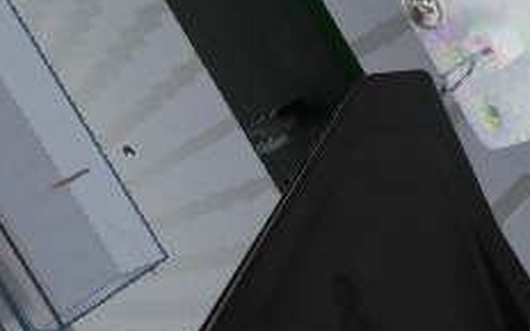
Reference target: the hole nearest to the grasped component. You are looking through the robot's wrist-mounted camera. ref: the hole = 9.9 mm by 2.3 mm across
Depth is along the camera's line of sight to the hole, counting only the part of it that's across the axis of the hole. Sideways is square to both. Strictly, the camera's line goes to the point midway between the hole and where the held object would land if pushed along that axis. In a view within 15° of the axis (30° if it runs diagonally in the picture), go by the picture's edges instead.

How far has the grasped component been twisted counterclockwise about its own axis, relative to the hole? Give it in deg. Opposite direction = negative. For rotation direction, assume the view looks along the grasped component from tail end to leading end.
30

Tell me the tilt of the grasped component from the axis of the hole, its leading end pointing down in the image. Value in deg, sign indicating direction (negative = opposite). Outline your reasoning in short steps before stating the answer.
Leading end at (474, 63)
10 mm back along its center line: (438, 89)
If it were straight, that would be at (438, 89)
The difference has a component of 0.2 px up in the image
At about 5.86 px/mm, that's 0.2 / 5.86 = 0.0 mm
Its tail end leans asin(0.0 / 10) = 0° that way
=> 0

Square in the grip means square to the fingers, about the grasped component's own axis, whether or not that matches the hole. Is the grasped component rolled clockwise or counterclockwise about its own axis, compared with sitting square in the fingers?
Counterclockwise

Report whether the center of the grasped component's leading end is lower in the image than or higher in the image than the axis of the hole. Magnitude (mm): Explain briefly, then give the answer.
Leading end at (474, 63), hole at (475, 58)
Gap along the axis ≈ 0.9 mm
Pushed straight in, it lands at (478, 61)
Its miss has a component of 3.8 px down in the image
Scale that way ≈ 5.51 px/mm
Offset = 3.8 / 5.51 = 0.7 mm
=> Lower, 0.7 mm
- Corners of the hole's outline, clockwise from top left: (457, 60), (489, 45), (495, 56), (463, 71)
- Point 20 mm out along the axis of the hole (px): (398, 112)
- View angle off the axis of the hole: 50 deg
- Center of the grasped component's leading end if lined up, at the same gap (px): (472, 60)
